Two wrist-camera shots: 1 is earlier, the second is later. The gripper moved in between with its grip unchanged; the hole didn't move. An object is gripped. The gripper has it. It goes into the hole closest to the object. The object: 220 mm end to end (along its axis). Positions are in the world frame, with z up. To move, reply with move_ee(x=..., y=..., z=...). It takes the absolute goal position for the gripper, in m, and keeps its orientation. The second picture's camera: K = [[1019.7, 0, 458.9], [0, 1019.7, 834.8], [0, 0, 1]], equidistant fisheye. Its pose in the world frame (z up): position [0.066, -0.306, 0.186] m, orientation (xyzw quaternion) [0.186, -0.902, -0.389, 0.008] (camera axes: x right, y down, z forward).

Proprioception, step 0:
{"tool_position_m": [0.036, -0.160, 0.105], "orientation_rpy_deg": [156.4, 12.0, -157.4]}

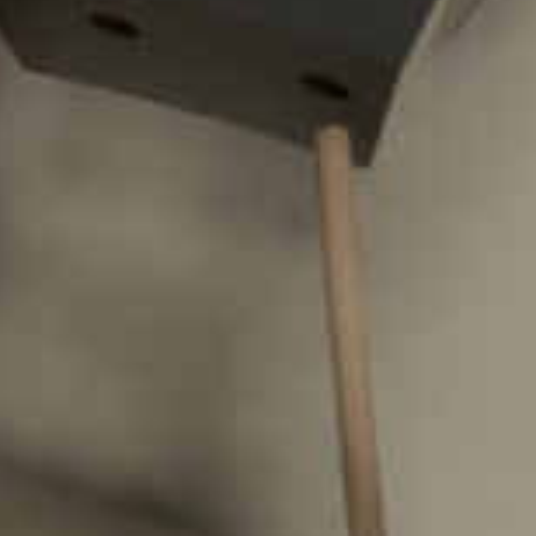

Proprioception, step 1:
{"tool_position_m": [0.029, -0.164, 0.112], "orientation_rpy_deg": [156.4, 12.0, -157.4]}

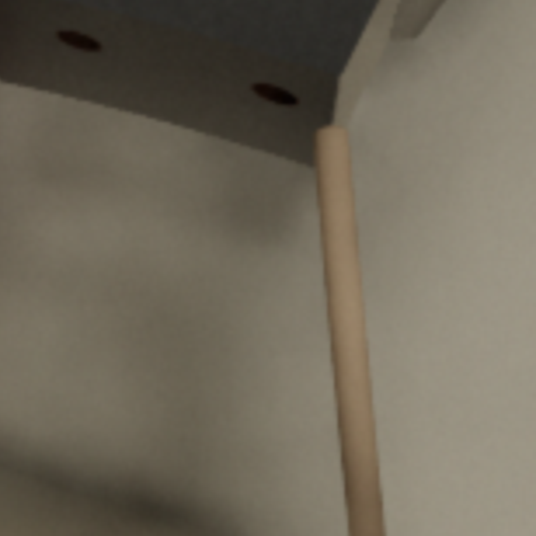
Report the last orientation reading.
[156.4, 12.0, -157.4]
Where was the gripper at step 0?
[0.036, -0.160, 0.105]
